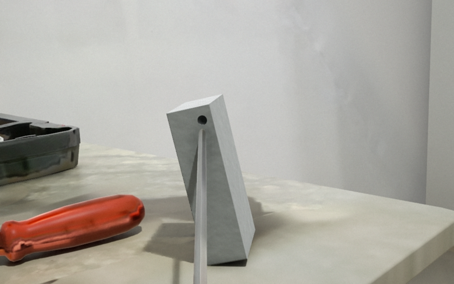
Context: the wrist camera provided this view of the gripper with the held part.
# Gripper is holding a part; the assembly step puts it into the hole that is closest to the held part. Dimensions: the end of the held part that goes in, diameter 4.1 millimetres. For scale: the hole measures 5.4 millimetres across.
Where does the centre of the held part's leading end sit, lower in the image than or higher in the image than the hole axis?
lower
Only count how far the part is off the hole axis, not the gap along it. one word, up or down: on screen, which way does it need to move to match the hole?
up
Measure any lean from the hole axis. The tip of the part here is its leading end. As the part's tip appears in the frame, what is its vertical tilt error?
Tip tilted up
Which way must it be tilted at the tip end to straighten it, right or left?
right
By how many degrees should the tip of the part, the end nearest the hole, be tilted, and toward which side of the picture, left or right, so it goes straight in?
11° to the right
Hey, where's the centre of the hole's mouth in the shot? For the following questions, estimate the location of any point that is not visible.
x=202, y=120
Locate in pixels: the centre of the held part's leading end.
x=202, y=129
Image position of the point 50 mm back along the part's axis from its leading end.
x=201, y=163
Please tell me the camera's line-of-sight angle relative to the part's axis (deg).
18°
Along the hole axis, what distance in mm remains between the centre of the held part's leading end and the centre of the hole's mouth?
Hard to tell when looking along the axis: about 0 to 8 mm. A side view would help.
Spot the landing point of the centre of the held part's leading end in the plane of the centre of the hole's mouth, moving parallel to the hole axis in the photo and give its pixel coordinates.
x=202, y=129
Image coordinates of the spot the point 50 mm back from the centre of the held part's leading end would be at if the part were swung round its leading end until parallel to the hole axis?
x=181, y=149
